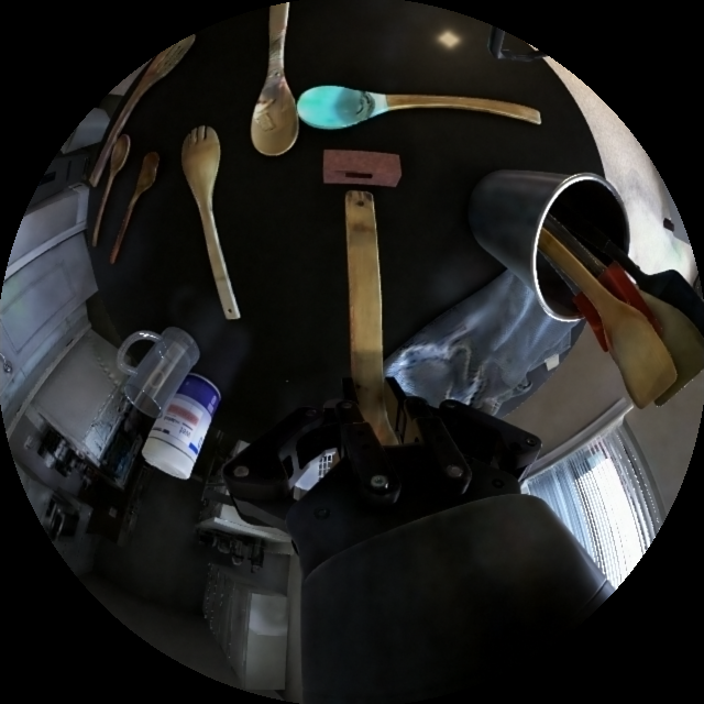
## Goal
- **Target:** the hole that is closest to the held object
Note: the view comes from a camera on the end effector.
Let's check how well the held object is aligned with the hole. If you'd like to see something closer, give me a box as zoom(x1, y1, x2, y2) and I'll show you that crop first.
zoom(300, 130, 450, 280)
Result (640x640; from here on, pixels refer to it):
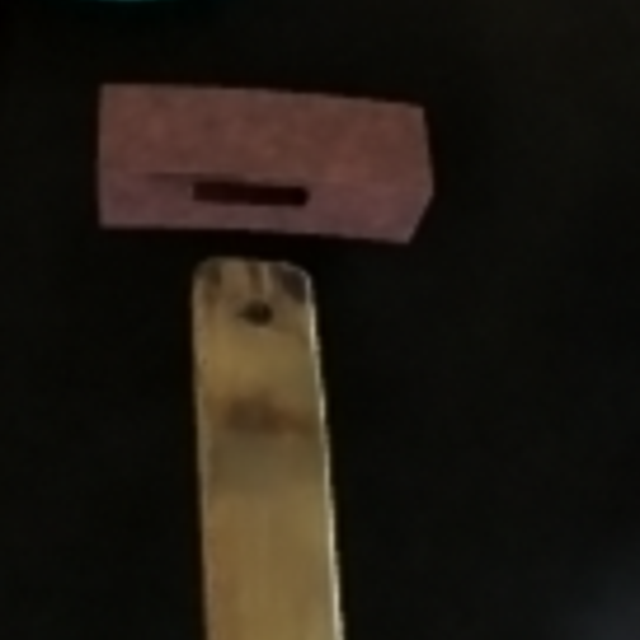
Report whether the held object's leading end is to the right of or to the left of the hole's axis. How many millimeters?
0.2 mm left
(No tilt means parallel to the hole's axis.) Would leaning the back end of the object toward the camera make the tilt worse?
Yes
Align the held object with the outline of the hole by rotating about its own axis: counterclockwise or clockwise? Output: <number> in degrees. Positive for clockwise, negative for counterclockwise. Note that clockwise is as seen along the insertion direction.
-3
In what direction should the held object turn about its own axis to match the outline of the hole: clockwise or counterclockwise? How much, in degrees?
3 deg counterclockwise
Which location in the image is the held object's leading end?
(251, 266)
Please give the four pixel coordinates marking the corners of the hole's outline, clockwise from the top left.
(190, 181), (313, 187), (306, 208), (188, 202)
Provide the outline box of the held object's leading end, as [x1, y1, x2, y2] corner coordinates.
[204, 254, 298, 279]
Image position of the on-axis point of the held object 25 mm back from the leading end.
(256, 347)
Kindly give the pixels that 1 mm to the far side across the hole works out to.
2.4
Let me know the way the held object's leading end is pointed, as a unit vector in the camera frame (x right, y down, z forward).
[-0.02, -0.99, 0.15]
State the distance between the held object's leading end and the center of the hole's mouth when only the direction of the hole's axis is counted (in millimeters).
20.5
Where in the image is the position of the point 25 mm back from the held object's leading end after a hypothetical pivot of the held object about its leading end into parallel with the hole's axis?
(254, 363)
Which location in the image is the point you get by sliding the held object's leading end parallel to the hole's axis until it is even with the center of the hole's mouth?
(249, 194)
